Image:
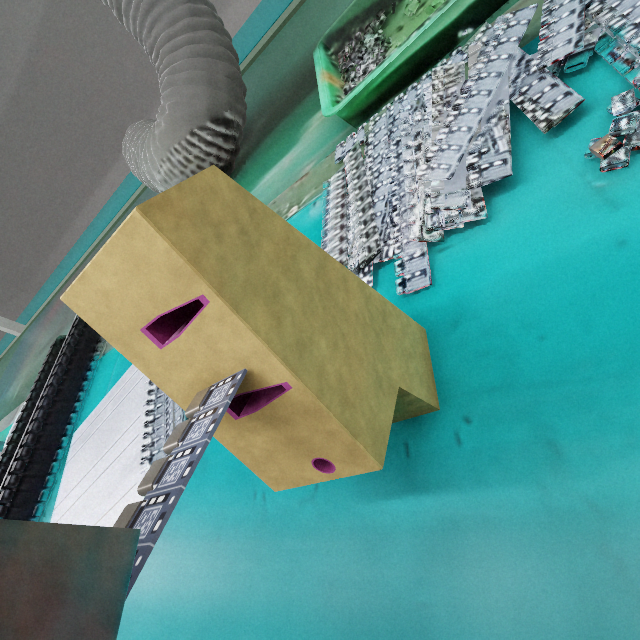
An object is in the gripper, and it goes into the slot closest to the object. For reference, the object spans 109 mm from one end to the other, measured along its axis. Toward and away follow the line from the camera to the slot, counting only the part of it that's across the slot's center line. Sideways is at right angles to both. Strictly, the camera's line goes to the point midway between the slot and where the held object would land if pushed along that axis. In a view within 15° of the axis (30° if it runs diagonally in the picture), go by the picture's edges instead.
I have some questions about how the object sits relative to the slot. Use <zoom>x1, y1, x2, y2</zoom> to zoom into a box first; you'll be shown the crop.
<zoom>110, 310, 370, 570</zoom>
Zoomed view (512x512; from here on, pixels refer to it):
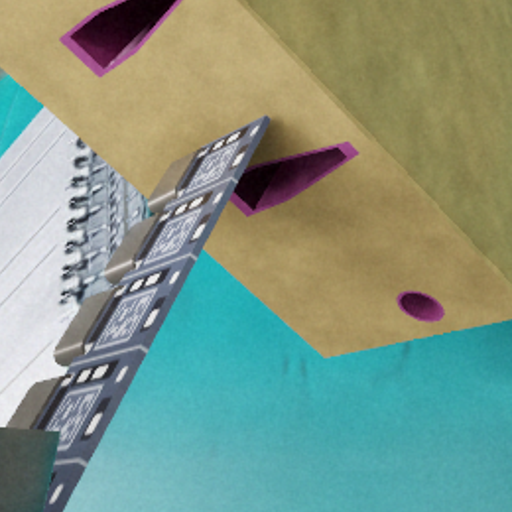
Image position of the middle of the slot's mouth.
[287, 175]
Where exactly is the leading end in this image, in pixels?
[225, 138]
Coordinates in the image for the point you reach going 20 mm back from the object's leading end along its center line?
[155, 261]
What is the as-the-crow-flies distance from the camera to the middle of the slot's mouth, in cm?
11.3 cm
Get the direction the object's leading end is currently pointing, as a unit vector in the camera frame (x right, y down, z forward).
[0.24, -0.62, 0.75]
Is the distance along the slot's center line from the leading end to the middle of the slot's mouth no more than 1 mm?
yes
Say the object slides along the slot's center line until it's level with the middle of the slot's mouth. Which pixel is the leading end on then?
[227, 135]
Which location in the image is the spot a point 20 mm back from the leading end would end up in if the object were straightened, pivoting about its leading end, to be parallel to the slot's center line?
[145, 254]
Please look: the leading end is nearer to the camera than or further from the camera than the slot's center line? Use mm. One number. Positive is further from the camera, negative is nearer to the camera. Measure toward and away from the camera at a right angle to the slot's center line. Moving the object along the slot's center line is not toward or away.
-0.9
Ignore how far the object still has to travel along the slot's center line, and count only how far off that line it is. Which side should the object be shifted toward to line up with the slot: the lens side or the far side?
the far side
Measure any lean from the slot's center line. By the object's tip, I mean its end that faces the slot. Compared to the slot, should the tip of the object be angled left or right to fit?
Right.
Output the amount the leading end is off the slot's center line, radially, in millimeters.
10.2
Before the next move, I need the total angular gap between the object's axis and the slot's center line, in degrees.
4
